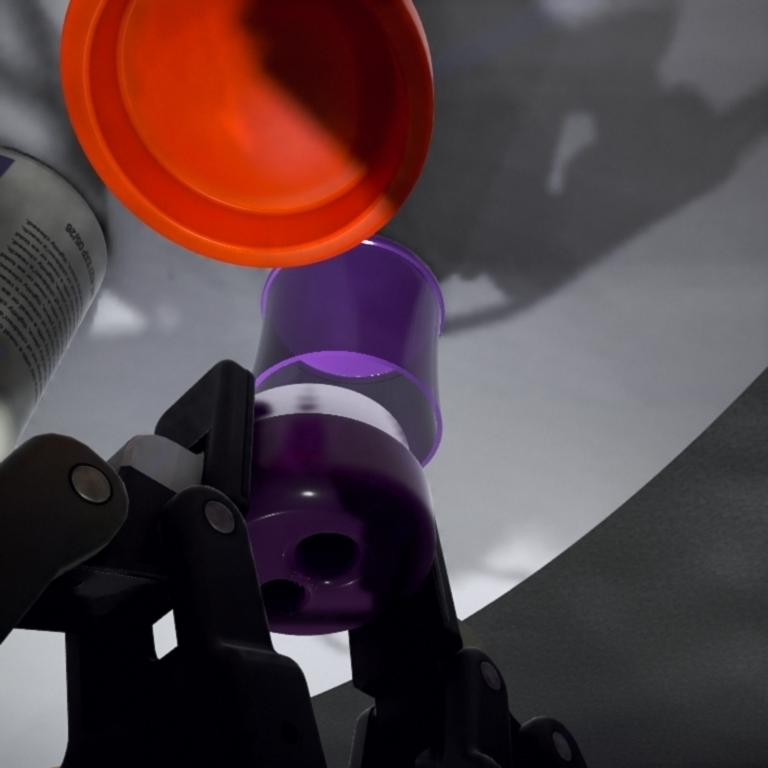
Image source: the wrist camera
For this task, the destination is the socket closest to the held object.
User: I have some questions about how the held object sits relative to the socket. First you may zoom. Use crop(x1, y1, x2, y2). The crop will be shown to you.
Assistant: crop(150, 300, 570, 720)
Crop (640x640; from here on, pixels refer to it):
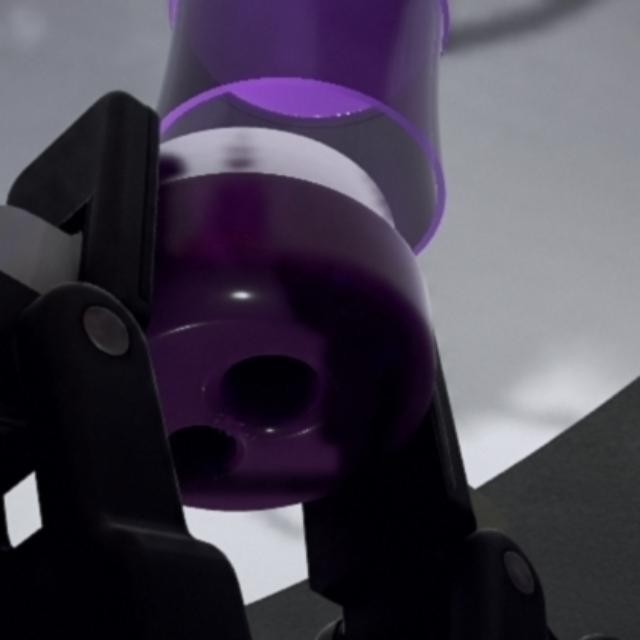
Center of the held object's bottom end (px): (244,247)
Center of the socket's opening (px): (291,195)
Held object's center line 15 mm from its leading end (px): (242,332)
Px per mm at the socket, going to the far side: 4.9
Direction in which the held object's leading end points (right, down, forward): [-0.06, -0.61, 0.79]
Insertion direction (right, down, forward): [0.03, -0.67, 0.74]
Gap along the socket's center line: 12.7 mm
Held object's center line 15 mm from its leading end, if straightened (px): (231,339)
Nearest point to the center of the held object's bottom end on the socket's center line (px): (284,264)
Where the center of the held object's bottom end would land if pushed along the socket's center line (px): (253,178)
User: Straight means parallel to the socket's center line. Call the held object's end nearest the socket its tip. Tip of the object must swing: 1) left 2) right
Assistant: 2
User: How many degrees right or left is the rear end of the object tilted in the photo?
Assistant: 4.7° right.
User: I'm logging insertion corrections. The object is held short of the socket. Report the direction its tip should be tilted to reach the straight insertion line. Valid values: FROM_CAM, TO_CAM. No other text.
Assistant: TO_CAM
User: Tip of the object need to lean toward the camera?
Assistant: Yes
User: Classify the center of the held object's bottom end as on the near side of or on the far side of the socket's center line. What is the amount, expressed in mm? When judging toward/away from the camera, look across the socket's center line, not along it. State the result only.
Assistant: 2.5 mm to the near side
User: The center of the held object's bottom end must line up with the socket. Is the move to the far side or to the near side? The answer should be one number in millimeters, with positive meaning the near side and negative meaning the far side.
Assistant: -2.5
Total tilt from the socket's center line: 7.0 degrees
